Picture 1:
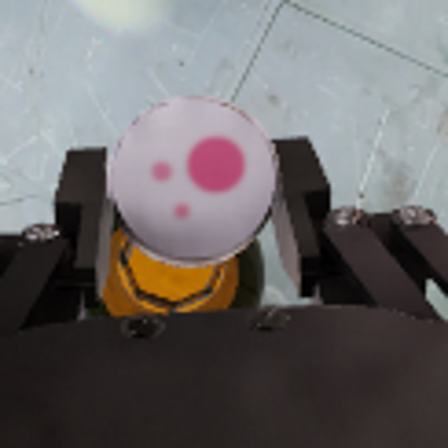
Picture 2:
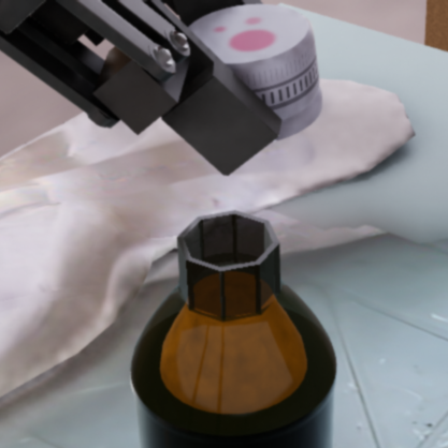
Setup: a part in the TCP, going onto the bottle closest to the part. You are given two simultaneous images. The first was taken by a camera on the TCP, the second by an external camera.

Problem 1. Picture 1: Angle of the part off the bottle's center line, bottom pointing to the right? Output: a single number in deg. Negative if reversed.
1
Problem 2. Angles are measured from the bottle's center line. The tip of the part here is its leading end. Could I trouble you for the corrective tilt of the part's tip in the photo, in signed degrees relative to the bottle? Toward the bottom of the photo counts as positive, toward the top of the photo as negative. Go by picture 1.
+6°
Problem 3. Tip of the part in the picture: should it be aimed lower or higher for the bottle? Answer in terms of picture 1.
lower
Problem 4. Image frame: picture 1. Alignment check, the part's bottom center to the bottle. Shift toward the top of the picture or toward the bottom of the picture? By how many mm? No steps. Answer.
Down, 7.5 mm
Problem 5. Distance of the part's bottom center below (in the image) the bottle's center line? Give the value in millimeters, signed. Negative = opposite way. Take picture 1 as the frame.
-7.5
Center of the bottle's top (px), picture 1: (173, 256)
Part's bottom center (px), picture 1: (190, 190)
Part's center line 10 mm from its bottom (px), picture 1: (192, 183)
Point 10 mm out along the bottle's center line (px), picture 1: (175, 250)
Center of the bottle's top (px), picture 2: (227, 240)
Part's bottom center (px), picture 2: (254, 110)
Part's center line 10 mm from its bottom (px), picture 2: (249, 68)
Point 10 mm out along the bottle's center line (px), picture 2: (225, 204)
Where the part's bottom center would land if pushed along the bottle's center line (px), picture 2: (258, 246)
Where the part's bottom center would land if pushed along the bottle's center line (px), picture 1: (181, 223)
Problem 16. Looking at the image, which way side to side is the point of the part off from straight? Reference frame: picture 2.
Right
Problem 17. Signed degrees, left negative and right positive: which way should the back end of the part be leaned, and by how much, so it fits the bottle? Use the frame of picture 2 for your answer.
+5°
